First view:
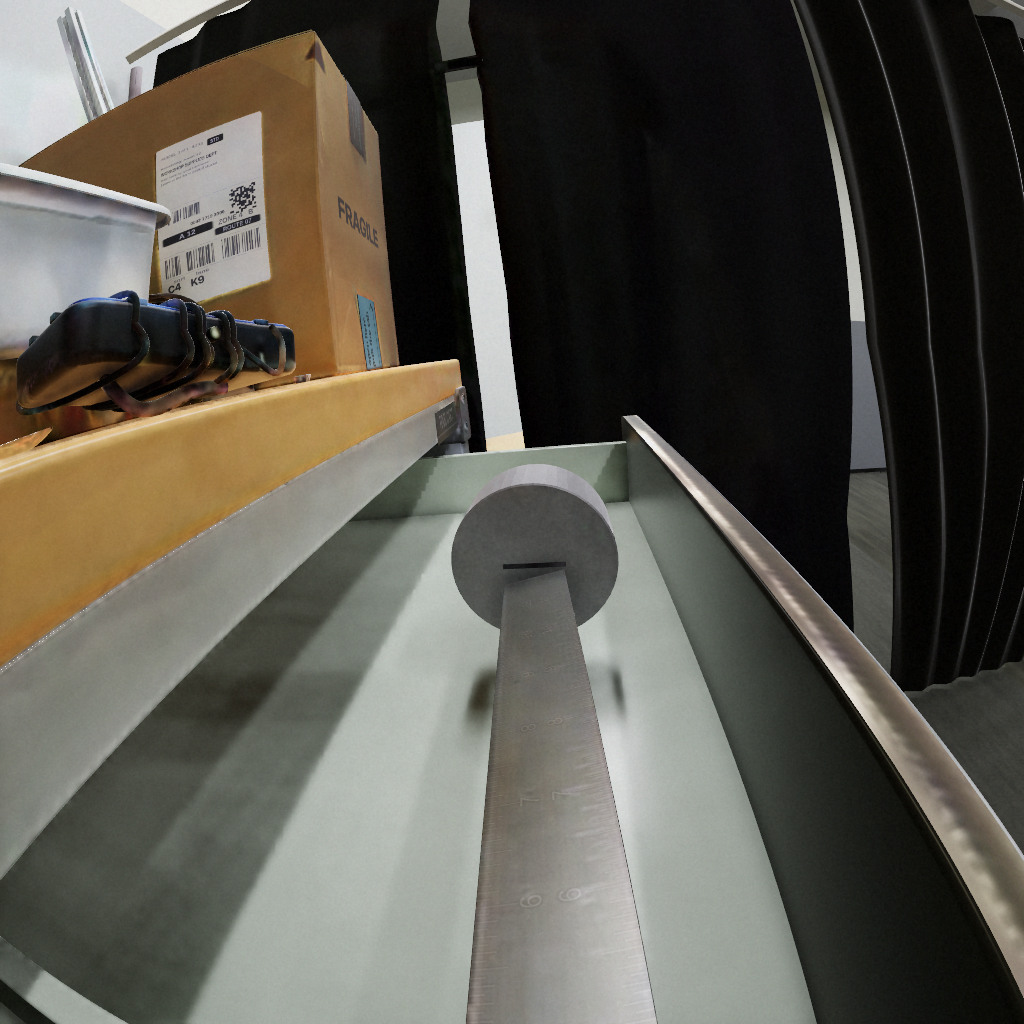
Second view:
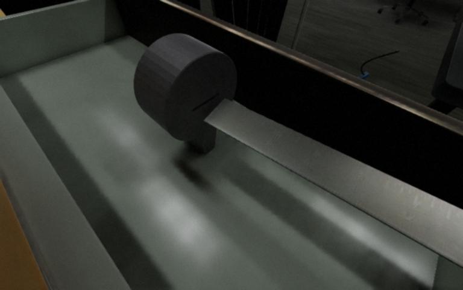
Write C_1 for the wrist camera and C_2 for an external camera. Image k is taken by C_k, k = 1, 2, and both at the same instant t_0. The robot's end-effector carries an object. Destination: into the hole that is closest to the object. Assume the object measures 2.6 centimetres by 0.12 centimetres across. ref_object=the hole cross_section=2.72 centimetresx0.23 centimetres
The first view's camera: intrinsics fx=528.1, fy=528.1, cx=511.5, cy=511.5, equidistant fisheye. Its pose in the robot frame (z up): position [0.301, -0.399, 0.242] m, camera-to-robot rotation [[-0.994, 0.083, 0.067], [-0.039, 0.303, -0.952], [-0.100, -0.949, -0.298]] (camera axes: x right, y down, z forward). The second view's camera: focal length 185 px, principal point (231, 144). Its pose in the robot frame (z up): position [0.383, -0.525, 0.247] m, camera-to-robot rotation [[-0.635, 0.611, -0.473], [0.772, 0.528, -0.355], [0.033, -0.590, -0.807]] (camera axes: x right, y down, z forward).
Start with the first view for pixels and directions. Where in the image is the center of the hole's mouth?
(534, 565)
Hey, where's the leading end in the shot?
(534, 578)
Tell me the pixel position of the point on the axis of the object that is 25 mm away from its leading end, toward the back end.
(535, 601)
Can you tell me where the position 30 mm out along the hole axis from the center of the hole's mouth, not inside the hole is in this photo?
(530, 597)
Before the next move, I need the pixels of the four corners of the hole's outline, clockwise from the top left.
(502, 564), (565, 561), (565, 566), (503, 569)
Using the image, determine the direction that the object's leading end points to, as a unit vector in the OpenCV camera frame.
[0.02, -0.23, 0.97]
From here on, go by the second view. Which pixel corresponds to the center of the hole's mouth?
(206, 102)
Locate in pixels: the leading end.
(214, 109)
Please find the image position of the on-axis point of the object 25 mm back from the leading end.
(241, 123)
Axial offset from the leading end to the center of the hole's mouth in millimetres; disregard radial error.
9 mm
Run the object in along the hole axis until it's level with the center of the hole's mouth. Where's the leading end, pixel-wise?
(206, 103)
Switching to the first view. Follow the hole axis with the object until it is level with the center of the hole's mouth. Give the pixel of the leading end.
(535, 569)
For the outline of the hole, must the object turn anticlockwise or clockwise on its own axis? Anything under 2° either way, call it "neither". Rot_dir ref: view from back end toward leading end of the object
clockwise
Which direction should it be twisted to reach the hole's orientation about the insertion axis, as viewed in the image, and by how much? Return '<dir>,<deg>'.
clockwise,11
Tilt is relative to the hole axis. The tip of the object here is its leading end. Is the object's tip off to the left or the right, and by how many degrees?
The left, 4°
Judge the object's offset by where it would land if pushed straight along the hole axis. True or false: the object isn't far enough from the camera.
False
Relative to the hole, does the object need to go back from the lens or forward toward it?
Forward toward the lens, 2 mm.
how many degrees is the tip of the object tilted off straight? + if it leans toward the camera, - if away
-5°
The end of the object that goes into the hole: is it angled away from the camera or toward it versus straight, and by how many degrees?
Away from the camera, 5°
